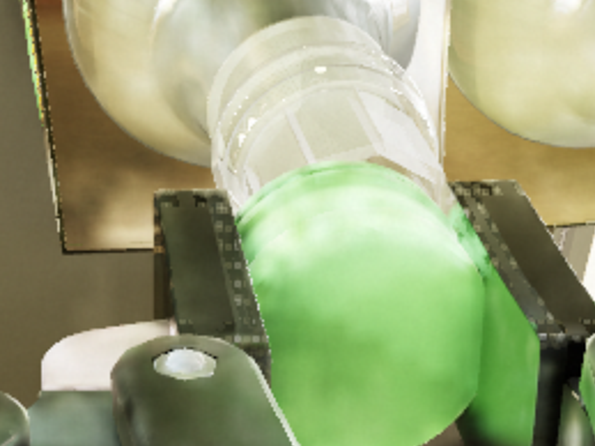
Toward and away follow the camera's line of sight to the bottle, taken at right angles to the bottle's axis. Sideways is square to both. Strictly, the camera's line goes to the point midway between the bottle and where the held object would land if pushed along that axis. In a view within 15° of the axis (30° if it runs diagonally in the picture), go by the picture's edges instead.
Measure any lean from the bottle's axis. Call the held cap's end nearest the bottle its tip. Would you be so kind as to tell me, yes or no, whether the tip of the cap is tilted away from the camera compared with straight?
Yes

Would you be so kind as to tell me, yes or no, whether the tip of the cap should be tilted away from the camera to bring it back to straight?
No

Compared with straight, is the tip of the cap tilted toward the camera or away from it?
The tip is tilted 6.4° away from the camera.

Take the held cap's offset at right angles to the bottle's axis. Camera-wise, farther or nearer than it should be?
Farther

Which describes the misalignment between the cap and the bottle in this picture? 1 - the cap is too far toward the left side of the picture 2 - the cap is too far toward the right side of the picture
1

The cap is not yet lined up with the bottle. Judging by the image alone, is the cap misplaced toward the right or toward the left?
Toward the left

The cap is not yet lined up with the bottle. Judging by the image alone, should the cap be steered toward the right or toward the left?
Toward the right
